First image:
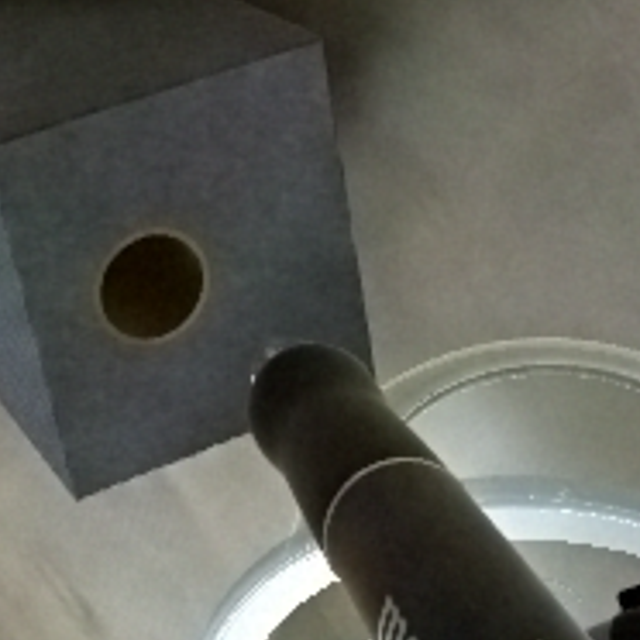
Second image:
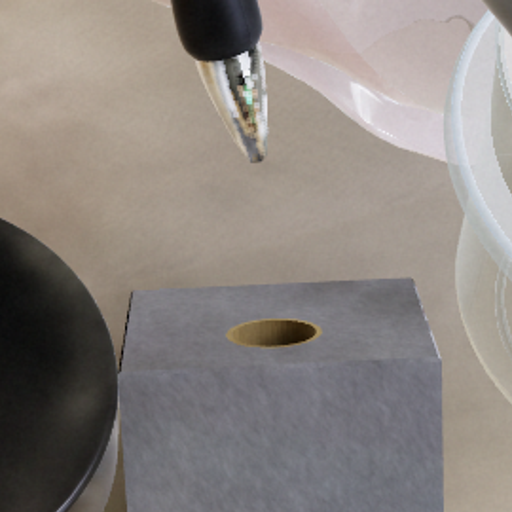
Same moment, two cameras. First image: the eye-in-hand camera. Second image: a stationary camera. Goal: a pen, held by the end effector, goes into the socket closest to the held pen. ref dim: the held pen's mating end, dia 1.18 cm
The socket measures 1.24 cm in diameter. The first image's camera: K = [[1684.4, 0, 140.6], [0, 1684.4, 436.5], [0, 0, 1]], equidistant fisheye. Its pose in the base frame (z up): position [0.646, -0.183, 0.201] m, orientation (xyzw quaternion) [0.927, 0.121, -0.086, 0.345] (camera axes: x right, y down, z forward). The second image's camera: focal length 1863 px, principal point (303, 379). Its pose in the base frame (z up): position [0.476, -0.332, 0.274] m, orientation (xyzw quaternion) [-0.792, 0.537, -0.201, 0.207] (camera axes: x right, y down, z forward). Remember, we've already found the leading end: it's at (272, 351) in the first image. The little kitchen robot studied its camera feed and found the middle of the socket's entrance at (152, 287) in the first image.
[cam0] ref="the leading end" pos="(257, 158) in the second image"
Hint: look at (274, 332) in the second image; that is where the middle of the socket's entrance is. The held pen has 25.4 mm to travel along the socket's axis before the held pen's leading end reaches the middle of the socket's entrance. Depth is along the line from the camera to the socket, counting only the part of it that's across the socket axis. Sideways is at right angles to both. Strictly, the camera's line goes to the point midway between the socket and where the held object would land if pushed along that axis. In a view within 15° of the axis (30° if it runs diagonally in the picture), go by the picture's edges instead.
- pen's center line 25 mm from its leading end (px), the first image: (323, 422)
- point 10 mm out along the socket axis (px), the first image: (187, 318)
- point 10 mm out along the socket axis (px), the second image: (271, 267)
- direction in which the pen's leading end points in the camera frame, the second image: [0.23, 0.81, 0.54]
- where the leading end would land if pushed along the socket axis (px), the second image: (265, 327)
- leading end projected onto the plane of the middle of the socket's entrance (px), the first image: (174, 268)
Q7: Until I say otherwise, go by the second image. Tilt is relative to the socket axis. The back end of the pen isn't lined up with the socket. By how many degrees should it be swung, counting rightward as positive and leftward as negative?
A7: +12°
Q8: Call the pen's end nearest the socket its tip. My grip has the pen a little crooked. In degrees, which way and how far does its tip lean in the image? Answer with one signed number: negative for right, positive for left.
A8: -12°
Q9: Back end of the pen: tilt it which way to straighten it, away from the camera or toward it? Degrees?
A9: Away from the camera, 14°
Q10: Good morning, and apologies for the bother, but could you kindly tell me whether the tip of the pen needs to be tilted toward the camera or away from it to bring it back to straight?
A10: Toward
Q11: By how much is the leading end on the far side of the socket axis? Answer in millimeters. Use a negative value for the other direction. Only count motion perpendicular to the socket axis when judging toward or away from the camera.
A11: 3.0
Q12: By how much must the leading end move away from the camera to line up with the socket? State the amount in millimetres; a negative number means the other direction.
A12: -3.0
